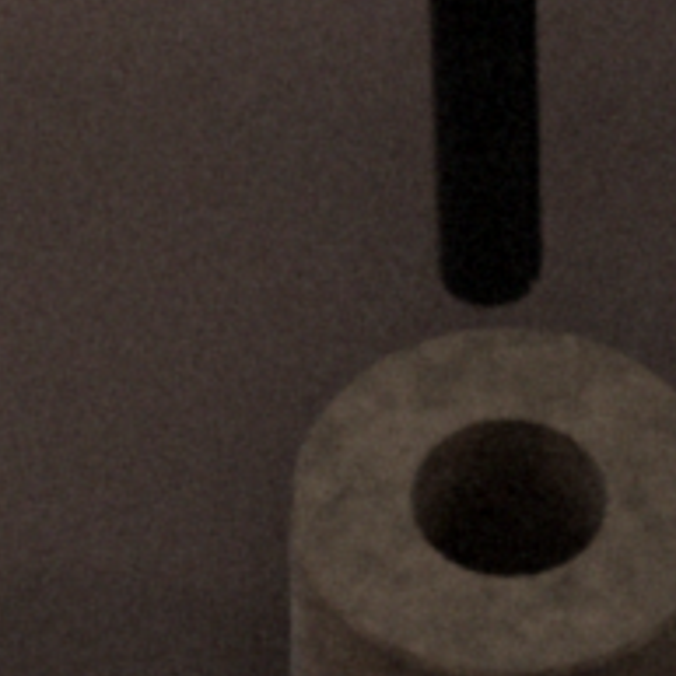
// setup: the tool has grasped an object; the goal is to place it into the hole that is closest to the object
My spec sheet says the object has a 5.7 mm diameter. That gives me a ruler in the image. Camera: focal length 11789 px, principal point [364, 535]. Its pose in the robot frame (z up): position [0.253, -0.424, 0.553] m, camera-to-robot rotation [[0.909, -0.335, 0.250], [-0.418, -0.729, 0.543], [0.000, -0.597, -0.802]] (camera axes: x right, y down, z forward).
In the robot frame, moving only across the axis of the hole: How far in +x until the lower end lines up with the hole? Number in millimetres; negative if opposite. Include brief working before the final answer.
Move right ≈ 1.3 mm, along [0.90, -0.44, 0.00]
Move away from the camera ≈ -4.4 mm, along [0.44, 0.90, 0.00]
x: 1.3 × 0.9 + -4.4 × 0.44 = -0.8 mm
Final answer: -0.8

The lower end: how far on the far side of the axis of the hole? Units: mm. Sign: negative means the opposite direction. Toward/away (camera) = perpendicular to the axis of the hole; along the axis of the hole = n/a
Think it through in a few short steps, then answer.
Lower end at [489, 266], hole at [509, 497]
Gap along the axis ≈ 15.3 mm
Pushed straight in, it lands at [487, 434]
Its miss has a component of 63.1 px away from the camera
Scale that way ≈ 14.27 px/mm
Offset = 63.1 / 14.27 = 4.4 mm
Final answer: 4.4

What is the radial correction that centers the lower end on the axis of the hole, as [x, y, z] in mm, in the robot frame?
[-0.8, -4.5, 0.0]

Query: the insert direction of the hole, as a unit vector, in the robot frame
[0.00, 0.00, -1.00]

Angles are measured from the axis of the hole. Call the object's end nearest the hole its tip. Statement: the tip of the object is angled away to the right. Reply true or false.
true

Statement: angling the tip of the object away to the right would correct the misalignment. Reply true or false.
false
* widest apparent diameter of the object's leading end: 105 px
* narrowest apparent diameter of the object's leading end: 81 px
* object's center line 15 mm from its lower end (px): [484, 89]
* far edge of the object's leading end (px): [490, 225]
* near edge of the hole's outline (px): [507, 577]
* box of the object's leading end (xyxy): [436, 225, 542, 307]
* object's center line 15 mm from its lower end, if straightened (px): [492, 95]
